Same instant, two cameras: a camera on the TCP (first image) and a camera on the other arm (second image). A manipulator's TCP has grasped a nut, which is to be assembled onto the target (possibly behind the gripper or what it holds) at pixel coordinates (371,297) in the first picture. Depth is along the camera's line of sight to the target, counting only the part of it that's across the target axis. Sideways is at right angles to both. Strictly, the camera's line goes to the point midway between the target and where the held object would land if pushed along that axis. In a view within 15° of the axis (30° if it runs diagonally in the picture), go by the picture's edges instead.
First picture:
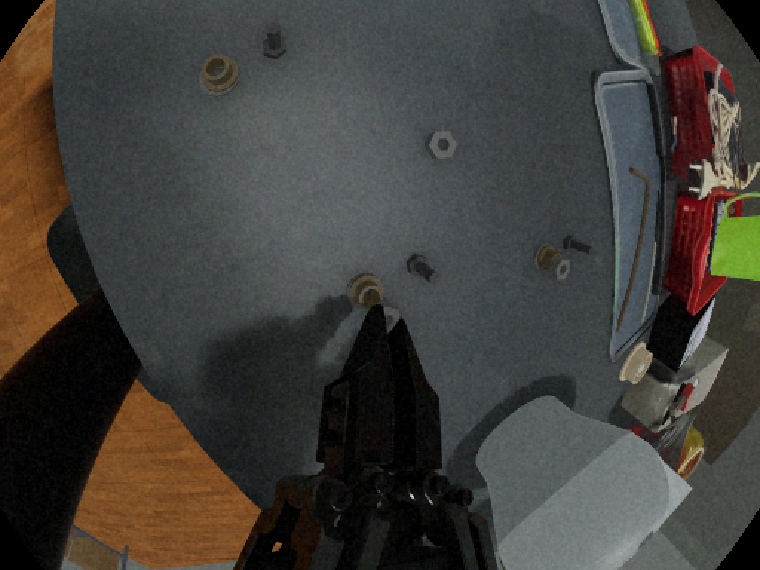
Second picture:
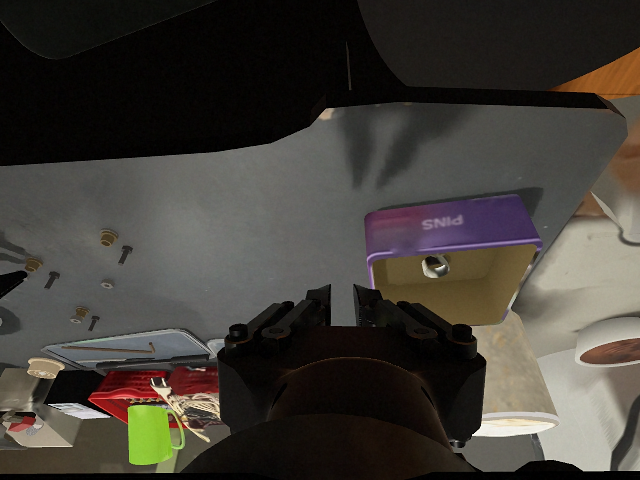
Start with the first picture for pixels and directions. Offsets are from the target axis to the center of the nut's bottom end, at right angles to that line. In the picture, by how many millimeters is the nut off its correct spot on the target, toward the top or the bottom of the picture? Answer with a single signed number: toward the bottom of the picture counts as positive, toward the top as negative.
+6.7 mm
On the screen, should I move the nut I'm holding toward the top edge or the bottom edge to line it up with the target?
top
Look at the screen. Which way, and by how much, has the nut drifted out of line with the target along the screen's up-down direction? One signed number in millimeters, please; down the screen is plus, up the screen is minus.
+6.7 mm
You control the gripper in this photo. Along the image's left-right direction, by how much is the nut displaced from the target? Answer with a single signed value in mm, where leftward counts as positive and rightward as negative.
-3.9 mm
